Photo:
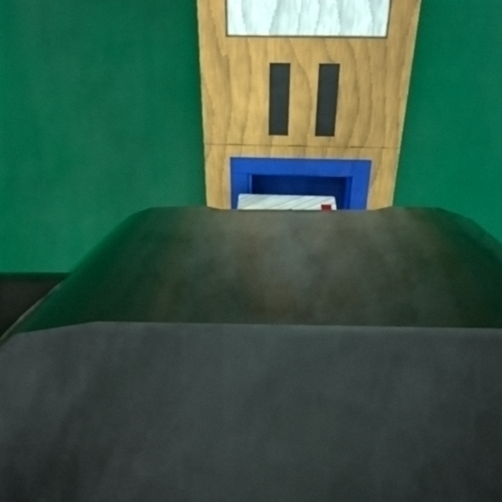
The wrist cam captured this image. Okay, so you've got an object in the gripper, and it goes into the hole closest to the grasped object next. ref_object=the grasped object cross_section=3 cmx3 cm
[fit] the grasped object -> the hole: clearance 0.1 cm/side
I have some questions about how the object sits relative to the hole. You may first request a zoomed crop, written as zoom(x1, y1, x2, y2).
zoom(130, 90, 380, 340)
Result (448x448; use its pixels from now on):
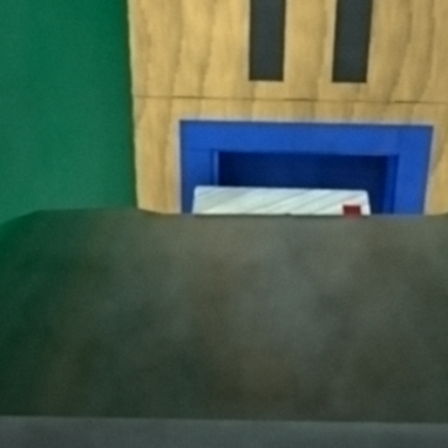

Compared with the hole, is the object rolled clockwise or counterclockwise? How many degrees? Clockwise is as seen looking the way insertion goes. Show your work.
Across its leading end, its midline runs from (196, 255) to (359, 260)
Matched to the hole, that would run from (196, 256) to (359, 259)
So it's rolled about 1° clockwise
Answer: Clockwise, 1 degree

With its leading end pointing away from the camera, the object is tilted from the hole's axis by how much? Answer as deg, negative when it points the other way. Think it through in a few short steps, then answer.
If it were straight, the object would be seen about 30° from end-on
It's seen about 35° from end-on
Its tail end leans 35 - 30 = 5° farther from the camera, so its leading end points closer to the camera
Answer: -5

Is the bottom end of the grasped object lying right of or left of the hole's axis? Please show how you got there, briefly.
Leading end at (277, 257), hole at (300, 234)
Gap along the axis ≈ 2.6 mm
Pushed straight in, it lands at (277, 250)
Its miss has a component of 22.7 px left
Scale that way ≈ 5.41 px/mm
Offset = 22.7 / 5.41 = 4.2 mm
Answer: Left

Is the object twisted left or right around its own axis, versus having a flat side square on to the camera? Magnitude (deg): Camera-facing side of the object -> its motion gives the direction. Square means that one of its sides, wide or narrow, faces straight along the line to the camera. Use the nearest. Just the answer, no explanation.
Right, 2 degrees

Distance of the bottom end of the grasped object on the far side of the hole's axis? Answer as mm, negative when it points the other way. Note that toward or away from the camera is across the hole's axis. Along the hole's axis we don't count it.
3.5

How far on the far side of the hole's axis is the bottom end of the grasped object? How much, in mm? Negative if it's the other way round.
3.5
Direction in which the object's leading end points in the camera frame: [0.05, -0.60, 0.80]
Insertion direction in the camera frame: [0.06, -0.52, 0.85]
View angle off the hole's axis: 28 degrees
